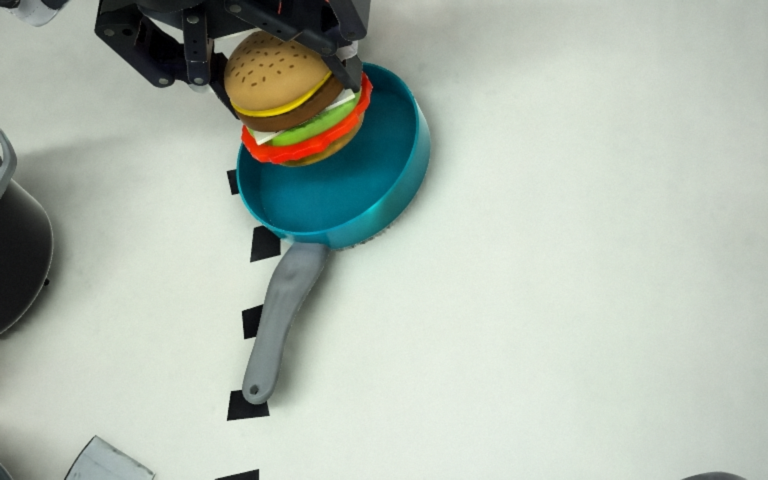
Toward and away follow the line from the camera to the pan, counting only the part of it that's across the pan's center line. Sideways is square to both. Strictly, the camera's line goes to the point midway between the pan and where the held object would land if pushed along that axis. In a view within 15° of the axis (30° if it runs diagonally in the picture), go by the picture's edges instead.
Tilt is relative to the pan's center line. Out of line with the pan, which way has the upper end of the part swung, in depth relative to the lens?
Away from the lens

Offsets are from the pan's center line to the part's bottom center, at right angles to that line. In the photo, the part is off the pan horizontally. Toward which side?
The right side

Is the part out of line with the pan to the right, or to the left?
right

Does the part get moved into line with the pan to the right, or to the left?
left
